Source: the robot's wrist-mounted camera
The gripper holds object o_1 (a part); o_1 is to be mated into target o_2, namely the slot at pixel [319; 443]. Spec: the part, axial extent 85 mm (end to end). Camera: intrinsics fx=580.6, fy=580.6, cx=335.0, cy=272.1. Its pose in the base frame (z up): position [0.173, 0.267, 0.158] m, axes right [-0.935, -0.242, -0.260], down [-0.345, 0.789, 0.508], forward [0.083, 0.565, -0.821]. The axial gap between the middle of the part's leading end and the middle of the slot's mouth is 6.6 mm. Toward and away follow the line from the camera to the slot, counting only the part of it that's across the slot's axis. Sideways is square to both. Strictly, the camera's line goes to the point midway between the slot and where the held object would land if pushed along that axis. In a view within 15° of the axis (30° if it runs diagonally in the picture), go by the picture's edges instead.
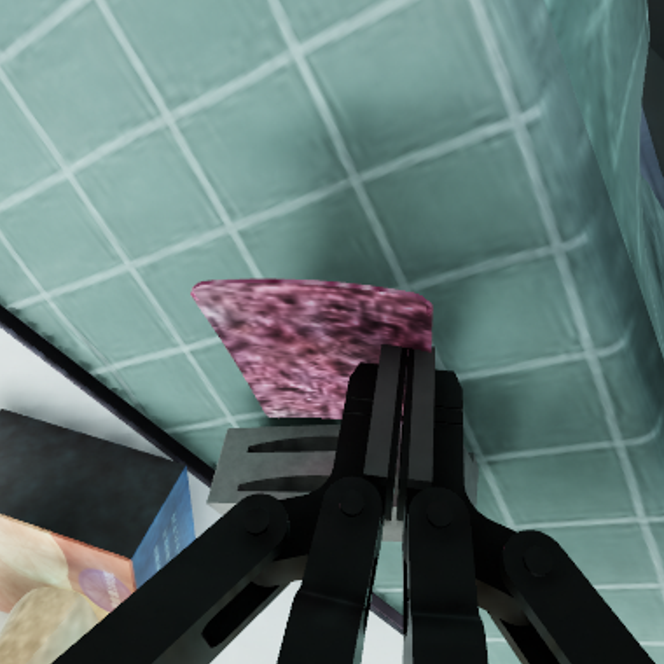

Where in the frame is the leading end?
(347, 421)
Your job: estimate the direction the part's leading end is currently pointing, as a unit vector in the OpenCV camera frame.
[0.12, 0.56, 0.82]
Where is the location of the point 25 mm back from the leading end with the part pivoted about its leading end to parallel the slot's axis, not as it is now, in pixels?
(319, 383)
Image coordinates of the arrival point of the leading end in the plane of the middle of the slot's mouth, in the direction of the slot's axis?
(353, 430)
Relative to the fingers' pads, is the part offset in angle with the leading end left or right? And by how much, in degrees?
4 degrees right
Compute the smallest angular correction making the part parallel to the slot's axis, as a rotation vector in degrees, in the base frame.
[3, 8, 14]
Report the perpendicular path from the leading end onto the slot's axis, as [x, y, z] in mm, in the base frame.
[9.6, 7.9, 4.6]
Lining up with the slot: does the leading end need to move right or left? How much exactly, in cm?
1.22 cm left
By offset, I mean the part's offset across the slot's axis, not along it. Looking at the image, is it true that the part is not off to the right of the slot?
No
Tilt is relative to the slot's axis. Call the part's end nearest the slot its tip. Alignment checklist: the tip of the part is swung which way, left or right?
left
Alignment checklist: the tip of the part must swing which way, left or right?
right
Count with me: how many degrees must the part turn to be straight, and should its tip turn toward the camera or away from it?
16 degrees, toward the camera.
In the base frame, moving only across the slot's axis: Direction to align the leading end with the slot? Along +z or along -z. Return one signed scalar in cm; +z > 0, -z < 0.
0.46
